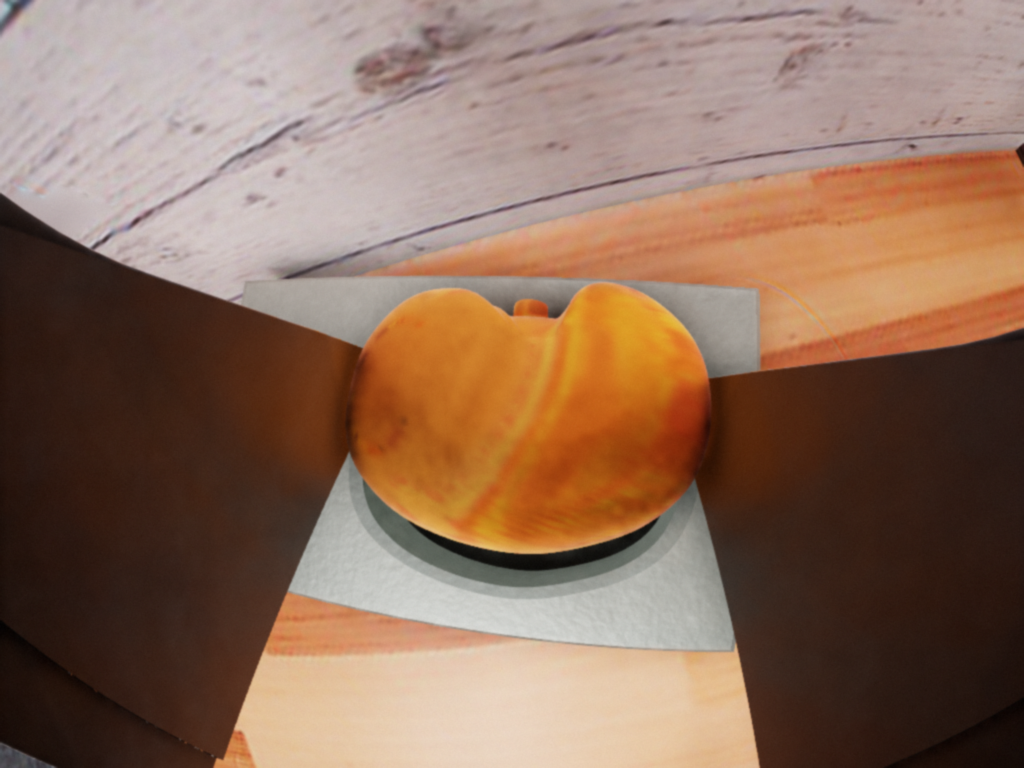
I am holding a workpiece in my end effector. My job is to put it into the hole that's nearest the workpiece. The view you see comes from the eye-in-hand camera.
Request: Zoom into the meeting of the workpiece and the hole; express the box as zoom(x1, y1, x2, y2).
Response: zoom(310, 40, 870, 600)
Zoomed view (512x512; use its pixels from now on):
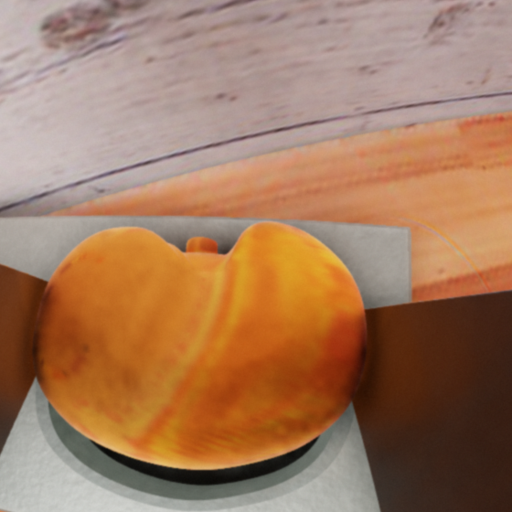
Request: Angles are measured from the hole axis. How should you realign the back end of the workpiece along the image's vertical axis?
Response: Tilt it down
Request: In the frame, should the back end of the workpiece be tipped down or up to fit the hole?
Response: down
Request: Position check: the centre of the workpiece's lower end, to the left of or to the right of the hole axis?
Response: right
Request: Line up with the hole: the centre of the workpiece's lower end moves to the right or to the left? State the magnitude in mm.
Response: left, 4.0 mm
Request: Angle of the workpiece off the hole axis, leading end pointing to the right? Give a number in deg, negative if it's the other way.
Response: -11
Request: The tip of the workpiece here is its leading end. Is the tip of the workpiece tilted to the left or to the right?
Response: The tip is tilted to the left.
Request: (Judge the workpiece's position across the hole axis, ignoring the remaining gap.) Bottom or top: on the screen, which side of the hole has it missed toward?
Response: top
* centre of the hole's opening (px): [187, 387]
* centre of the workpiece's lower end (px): [199, 350]
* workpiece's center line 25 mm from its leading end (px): [207, 316]
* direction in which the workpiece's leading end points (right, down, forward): [-0.02, 0.28, 0.96]
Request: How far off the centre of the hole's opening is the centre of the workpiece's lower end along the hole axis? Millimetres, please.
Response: Hard to tell from nearly end-on: roughly 0 to 11 mm. A side view would settle it.
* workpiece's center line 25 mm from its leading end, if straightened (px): [175, 342]
